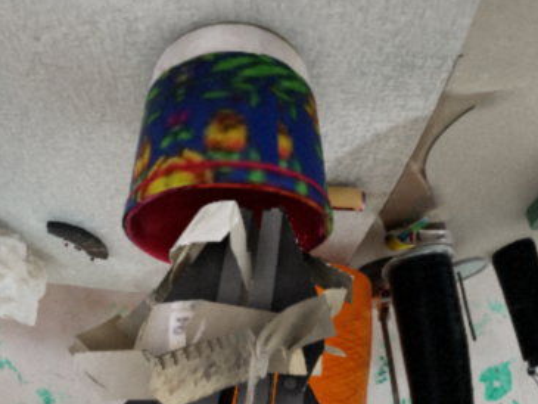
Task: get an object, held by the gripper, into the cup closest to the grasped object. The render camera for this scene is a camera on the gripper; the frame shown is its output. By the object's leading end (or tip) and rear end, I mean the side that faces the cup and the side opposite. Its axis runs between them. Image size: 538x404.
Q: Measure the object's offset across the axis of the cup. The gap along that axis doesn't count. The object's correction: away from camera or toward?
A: Away from the camera.
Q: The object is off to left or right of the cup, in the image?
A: Right
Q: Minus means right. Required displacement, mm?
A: 8.1 mm
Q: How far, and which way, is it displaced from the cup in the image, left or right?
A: 8.1 mm right
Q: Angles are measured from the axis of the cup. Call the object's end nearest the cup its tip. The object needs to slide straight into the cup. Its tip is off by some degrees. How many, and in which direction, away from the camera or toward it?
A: 6 degrees, away from the camera.
